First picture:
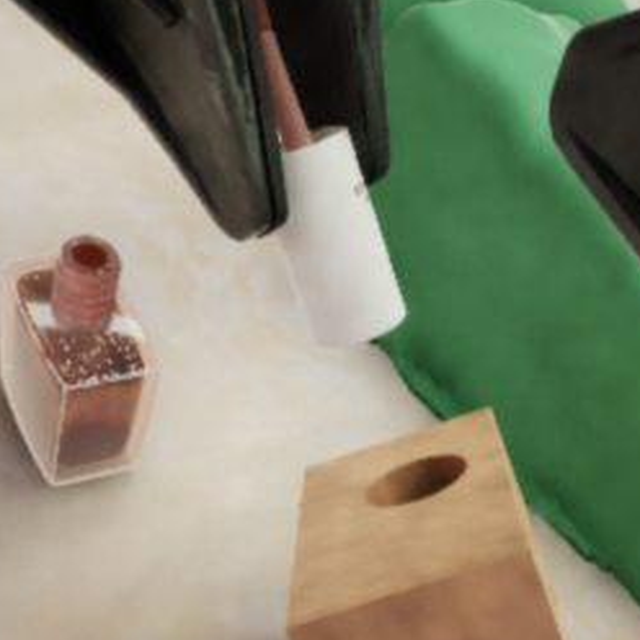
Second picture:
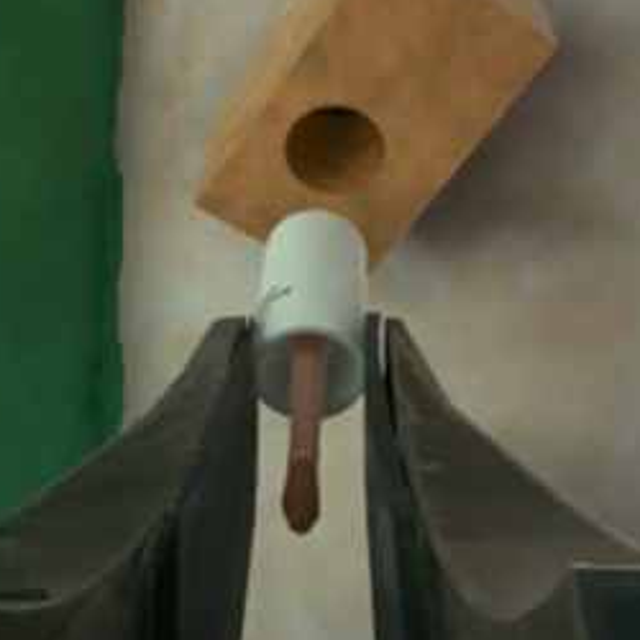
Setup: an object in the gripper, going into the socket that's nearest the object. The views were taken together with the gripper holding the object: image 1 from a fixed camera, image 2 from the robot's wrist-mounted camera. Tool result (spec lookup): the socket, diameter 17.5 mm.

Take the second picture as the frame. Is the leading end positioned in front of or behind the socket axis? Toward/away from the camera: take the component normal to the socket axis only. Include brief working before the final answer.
The second picture: leading end at (316, 251), socket at (334, 150)
The first picture: leading end at (360, 330), socket at (415, 480)
Let g be the gap along the axis, d the offset away from the second picture's camera, and s the offset to the right in the second picture
s ≈ -2.4 mm
In the second picture it looks 15.8 mm out along the axis: 0.48 g + 0.88 d + 0.01 s = 15.8
In the first picture it looks 25.0 mm out along the axis: 0.94 g + 0.31 d - 0.15 s = 25.0
Solving: g = 24.7 mm, d = 4.5 mm
Answer: behind
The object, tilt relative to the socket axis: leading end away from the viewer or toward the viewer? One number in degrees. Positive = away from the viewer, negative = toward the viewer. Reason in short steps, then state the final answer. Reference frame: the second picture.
Leading end at (316, 251)
50 mm back along its center line: (302, 475)
If it were straight, that would be at (304, 493)
The difference has a component of 17.6 px toward the viewer
At about 6.31 px/mm, that's 17.6 / 6.31 = 2.8 mm
Its tail end leans asin(2.8 / 50) = 3° that way, so its leading end points away from the viewer
Answer: 3
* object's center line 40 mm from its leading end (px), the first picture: (278, 86)
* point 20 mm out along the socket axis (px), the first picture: (372, 366)
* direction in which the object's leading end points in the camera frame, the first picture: [0.31, 0.90, 0.31]
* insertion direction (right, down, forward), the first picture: [0.34, 0.90, 0.27]
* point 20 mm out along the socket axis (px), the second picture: (333, 211)
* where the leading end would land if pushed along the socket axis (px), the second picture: (320, 173)
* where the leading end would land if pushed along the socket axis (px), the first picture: (412, 469)
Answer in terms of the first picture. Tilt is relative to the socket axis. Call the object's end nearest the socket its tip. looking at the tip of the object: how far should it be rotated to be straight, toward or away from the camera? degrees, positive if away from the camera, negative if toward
-3°
